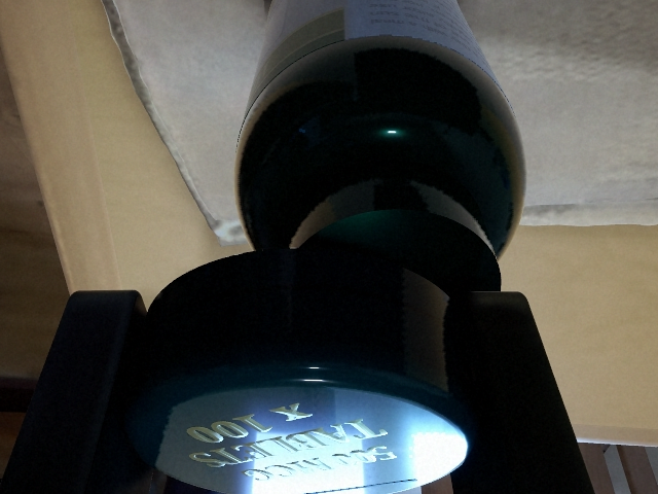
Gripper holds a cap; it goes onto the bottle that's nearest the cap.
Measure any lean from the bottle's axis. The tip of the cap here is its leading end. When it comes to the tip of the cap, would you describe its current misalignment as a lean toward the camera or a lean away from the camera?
Toward
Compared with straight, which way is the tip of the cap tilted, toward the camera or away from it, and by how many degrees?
Toward the camera, 10°
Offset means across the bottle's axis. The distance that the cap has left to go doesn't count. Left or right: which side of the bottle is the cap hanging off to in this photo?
left
